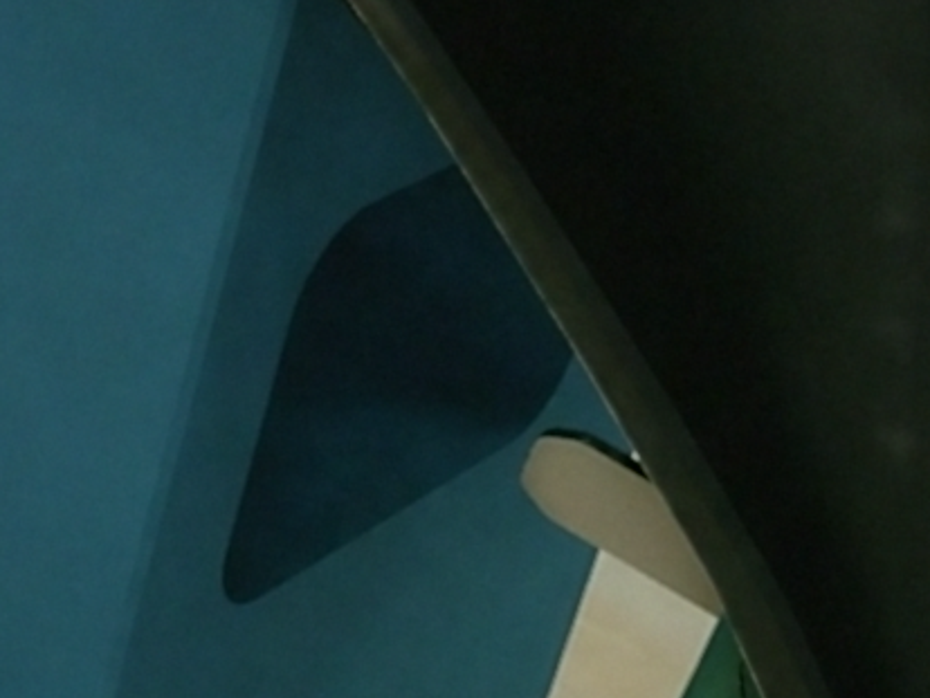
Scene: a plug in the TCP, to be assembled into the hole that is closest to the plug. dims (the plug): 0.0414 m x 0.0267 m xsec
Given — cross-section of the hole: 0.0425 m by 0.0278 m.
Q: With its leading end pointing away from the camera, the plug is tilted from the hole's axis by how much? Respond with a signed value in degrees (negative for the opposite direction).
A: -8.0
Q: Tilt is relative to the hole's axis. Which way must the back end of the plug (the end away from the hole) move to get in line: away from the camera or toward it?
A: Toward it
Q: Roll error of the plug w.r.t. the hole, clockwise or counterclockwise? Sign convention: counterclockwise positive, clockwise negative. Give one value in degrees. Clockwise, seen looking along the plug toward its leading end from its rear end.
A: 6.5
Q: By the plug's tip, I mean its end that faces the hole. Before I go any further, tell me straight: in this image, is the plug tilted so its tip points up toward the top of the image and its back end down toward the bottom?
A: Yes
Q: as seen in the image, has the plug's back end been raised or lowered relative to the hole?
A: it's been lowered.
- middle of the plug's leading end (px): (578, 406)
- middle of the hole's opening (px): (447, 333)
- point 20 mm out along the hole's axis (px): (722, 482)
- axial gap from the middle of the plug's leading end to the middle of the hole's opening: 9.8 mm
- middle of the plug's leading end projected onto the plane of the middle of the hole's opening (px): (446, 335)
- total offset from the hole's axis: 0.1 mm
